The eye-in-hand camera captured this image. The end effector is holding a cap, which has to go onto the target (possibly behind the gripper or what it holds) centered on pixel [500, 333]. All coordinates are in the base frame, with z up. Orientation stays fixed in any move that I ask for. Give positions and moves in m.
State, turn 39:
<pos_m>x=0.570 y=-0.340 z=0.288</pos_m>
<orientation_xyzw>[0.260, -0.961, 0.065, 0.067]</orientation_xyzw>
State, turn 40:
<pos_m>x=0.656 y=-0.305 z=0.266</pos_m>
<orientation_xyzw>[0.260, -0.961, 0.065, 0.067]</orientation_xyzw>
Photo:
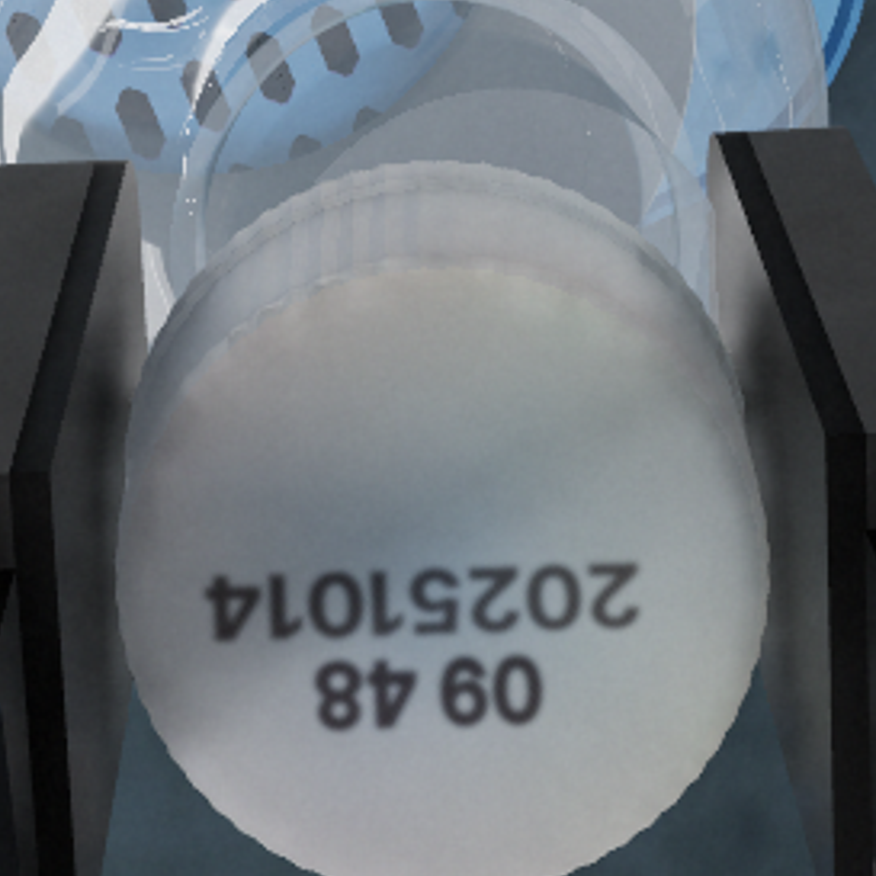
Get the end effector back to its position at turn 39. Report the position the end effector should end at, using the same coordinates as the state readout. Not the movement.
x=0.570 y=-0.340 z=0.288
